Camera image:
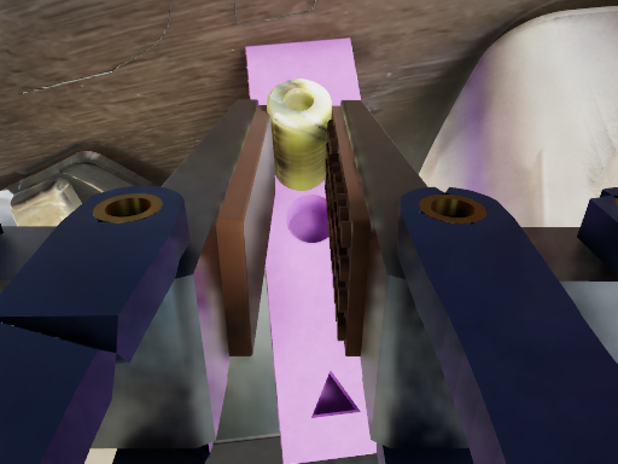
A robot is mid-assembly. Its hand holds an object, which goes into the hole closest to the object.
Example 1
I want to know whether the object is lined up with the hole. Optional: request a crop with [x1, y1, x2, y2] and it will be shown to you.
[170, 80, 440, 350]
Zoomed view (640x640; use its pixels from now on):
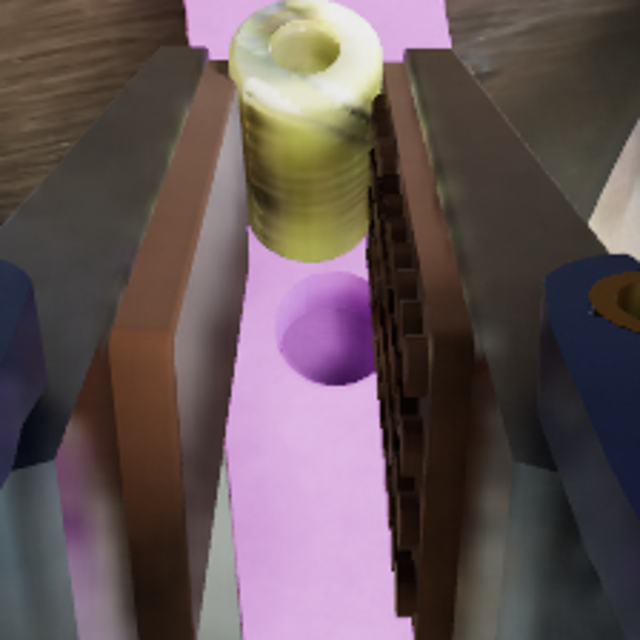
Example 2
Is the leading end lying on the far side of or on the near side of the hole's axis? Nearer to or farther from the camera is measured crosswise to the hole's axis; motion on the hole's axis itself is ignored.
Near side
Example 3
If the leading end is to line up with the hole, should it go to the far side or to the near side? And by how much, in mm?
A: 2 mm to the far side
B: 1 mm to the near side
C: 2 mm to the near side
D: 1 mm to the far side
A
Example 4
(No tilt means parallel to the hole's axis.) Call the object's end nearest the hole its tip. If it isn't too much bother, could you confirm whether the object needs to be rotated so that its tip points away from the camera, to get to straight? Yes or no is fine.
Yes
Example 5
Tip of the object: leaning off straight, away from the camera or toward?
Toward
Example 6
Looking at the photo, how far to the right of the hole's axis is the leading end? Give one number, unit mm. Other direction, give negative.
-3
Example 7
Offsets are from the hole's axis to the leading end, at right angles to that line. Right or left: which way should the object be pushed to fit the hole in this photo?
It should be pushed to the right.
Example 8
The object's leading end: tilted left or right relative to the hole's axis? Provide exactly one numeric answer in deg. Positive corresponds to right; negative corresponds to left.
1.2
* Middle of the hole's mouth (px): (334, 327)
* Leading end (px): (310, 213)
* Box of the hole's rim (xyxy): [274, 272, 394, 385]
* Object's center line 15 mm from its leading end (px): (307, 111)
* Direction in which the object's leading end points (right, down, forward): [0.00, 0.49, 0.87]
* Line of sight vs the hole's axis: 19.9 degrees
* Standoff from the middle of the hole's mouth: 38 mm
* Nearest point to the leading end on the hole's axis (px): (342, 197)
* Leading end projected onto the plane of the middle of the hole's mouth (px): (310, 340)
